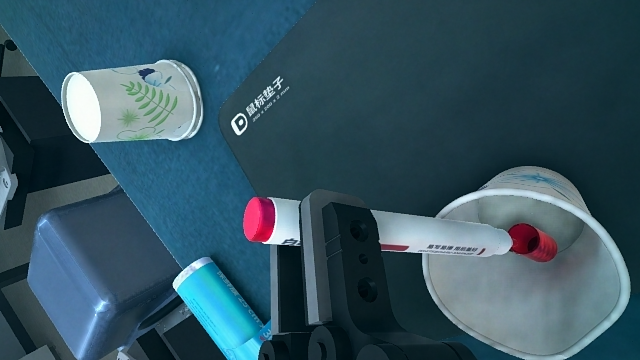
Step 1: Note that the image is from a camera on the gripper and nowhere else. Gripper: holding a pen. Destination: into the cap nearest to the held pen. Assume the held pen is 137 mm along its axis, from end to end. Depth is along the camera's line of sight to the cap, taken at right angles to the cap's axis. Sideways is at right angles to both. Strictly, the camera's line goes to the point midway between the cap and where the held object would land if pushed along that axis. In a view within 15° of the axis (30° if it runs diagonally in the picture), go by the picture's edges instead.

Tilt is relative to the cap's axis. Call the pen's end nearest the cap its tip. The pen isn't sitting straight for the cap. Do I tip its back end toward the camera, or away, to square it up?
Toward
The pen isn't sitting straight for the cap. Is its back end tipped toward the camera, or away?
Away
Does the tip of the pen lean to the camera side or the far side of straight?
It leans to the camera side, by 8°.
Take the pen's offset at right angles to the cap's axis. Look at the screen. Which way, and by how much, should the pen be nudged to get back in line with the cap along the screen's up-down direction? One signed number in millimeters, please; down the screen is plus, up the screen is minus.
-3.5 mm
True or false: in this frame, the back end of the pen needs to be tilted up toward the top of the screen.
True
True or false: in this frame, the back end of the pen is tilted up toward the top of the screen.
False
